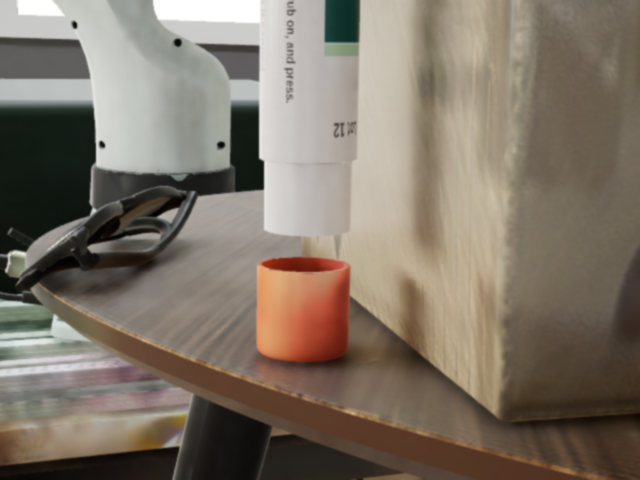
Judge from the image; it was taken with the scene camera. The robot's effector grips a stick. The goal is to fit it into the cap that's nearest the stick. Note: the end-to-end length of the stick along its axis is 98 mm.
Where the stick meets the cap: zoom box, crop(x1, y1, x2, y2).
crop(90, 0, 460, 370)
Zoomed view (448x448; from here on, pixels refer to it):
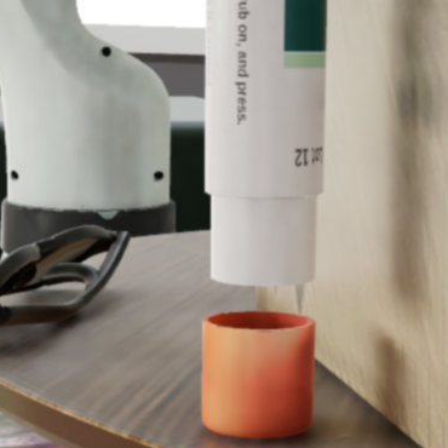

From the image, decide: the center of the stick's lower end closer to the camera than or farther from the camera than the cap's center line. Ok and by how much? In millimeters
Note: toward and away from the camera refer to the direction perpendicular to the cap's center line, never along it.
closer, 10.0 mm

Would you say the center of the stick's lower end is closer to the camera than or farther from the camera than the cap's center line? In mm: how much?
closer, 10.0 mm
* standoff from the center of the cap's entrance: 11.6 mm
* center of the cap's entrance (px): (258, 320)
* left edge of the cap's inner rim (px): (206, 319)
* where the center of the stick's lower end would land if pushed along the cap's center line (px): (262, 328)
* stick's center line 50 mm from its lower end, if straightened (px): (267, 51)

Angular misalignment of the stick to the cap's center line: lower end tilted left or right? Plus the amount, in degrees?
0 degrees

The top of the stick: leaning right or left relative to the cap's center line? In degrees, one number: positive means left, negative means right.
0
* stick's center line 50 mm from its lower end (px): (265, 51)
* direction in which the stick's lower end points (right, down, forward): [-0.01, 0.98, 0.17]

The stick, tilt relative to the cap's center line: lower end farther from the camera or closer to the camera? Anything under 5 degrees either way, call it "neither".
neither
